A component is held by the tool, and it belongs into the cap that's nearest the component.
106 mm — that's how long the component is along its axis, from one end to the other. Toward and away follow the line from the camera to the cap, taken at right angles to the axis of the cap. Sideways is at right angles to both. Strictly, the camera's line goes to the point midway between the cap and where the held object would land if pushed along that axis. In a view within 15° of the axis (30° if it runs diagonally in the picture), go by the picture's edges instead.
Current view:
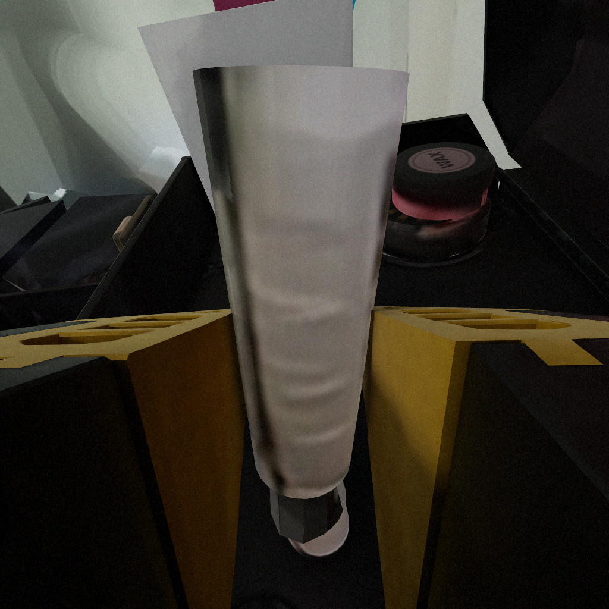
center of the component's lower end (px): (302, 512)
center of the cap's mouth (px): (307, 495)
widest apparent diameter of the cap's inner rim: 65 px
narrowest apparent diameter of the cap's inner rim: 60 px
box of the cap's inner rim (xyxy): [277, 465, 337, 528]
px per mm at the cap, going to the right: 3.3
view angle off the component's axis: 33.5°
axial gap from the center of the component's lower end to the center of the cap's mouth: 6.5 mm
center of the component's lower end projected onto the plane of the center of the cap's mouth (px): (305, 521)

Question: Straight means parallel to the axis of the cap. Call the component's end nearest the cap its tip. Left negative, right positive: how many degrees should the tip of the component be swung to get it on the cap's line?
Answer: 12.8°

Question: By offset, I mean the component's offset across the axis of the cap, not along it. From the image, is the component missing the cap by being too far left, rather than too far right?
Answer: Yes

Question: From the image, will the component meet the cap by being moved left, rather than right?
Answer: No

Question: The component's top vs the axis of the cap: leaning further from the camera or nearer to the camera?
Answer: further

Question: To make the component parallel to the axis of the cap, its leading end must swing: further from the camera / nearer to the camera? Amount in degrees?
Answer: further, 9.9°

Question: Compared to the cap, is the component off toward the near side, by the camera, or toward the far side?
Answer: Toward the near side, 6.5 mm.

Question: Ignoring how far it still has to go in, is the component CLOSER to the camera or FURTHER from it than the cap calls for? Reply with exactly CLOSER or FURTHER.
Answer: CLOSER
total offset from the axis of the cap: 7.2 mm
